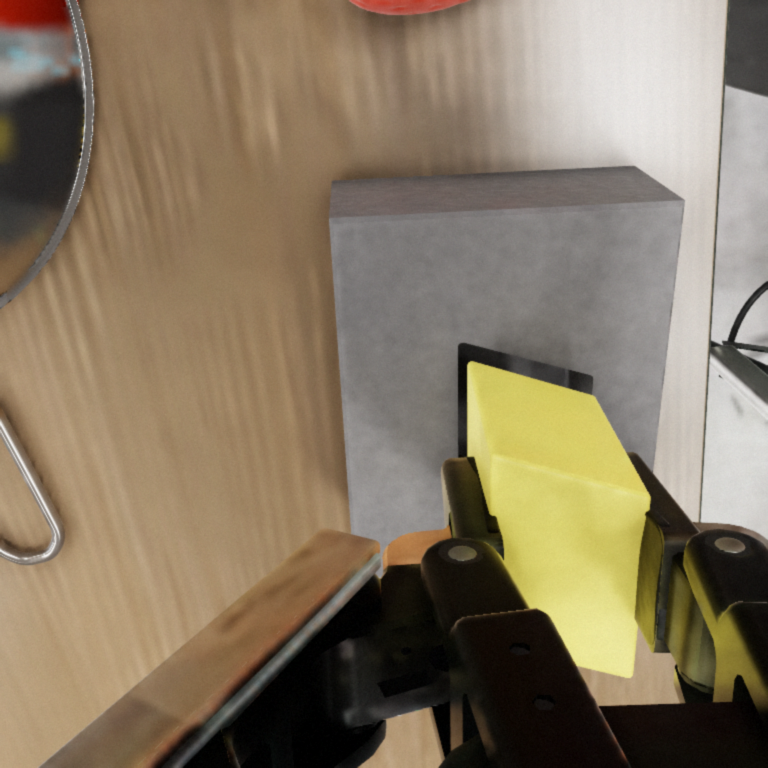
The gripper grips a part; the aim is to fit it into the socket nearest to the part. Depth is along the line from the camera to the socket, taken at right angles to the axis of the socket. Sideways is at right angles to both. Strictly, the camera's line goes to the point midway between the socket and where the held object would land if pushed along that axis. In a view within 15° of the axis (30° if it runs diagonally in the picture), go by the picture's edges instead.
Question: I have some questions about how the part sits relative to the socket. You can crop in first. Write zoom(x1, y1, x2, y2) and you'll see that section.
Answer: zoom(280, 250, 750, 720)
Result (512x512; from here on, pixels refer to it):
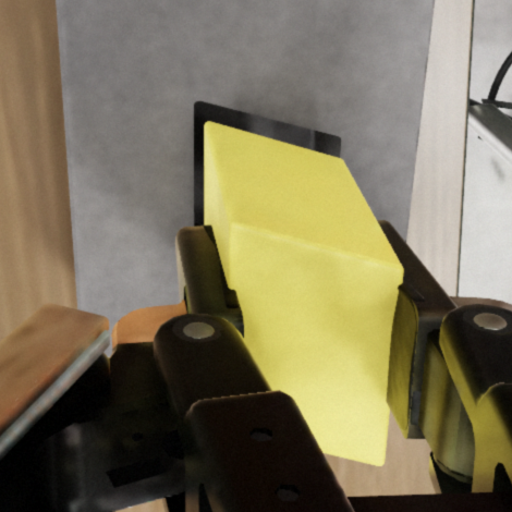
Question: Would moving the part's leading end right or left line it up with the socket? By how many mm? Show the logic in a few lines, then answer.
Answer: Leading end at (271, 229), socket at (265, 210)
Gap along the axis ≈ 8.1 mm
Pushed straight in, it lands at (263, 208)
Its miss has a component of 0.9 px left
Scale that way ≈ 4.9 px/mm
Offset = 0.9 / 4.9 = 0.2 mm
=> Right, 0.2 mm
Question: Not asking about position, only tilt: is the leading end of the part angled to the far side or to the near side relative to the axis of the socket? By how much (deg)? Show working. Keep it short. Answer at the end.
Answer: If it were straight, the part would be seen about 33° from end-on
It's seen about 31° from end-on
Its tail end leans 33 - 31 = 2° to the near side, so its leading end points to the far side
=> Far side, 2°
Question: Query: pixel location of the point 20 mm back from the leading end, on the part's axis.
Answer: (289, 284)
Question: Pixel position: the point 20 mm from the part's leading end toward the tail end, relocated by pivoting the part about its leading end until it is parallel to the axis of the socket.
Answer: (292, 287)
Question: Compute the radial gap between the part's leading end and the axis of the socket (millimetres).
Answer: 0.5 mm
